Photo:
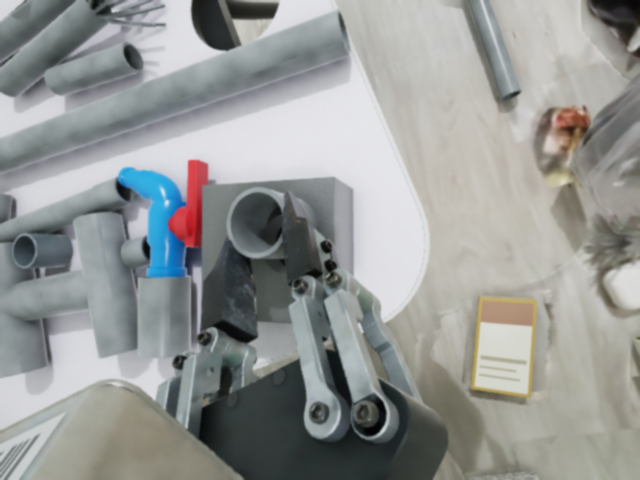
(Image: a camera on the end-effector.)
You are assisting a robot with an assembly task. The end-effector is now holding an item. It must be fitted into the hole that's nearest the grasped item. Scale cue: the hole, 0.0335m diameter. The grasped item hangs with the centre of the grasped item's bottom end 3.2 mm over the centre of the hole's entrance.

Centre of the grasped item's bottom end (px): [289, 228]
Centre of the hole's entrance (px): [288, 244]
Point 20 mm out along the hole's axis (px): [272, 243]
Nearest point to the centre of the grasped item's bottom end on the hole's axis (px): [285, 243]
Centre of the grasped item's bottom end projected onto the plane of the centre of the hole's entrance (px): [291, 228]

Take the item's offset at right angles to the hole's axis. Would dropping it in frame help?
Yes

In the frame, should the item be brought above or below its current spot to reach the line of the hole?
Below

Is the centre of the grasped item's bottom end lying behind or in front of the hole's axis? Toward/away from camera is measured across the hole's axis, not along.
In front
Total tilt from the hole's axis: 4°
